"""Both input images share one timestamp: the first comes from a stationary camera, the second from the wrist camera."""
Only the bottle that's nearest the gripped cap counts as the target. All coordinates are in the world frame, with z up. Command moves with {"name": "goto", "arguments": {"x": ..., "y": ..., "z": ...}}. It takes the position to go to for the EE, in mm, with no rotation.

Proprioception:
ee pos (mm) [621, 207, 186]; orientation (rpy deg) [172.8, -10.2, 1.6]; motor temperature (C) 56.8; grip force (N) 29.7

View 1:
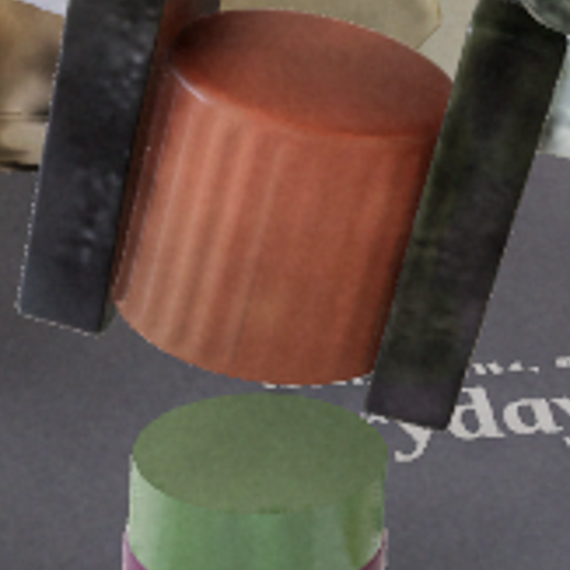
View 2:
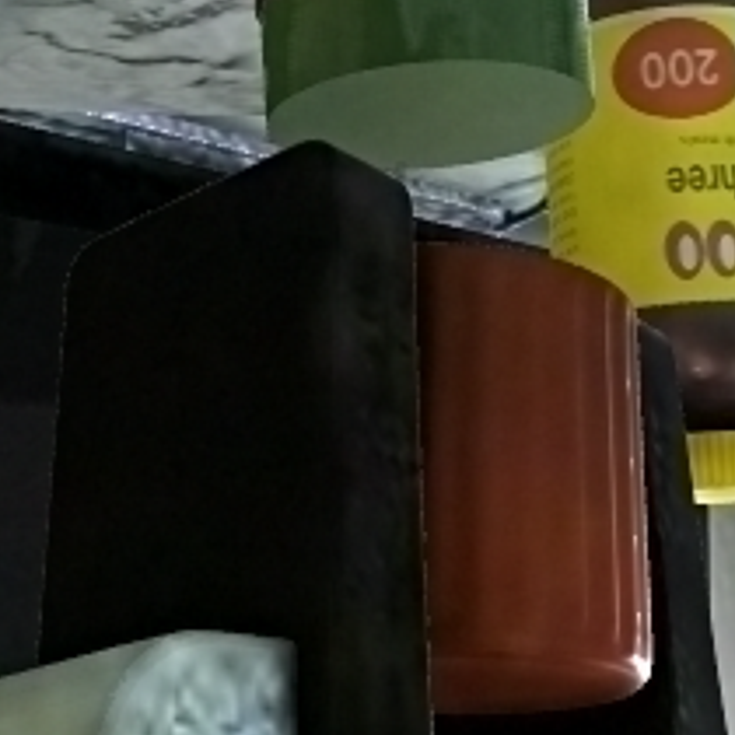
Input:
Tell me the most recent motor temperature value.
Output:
56.8 C
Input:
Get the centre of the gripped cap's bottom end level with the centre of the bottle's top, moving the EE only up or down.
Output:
{"name": "goto", "arguments": {"x": 621, "y": 207, "z": 174}}
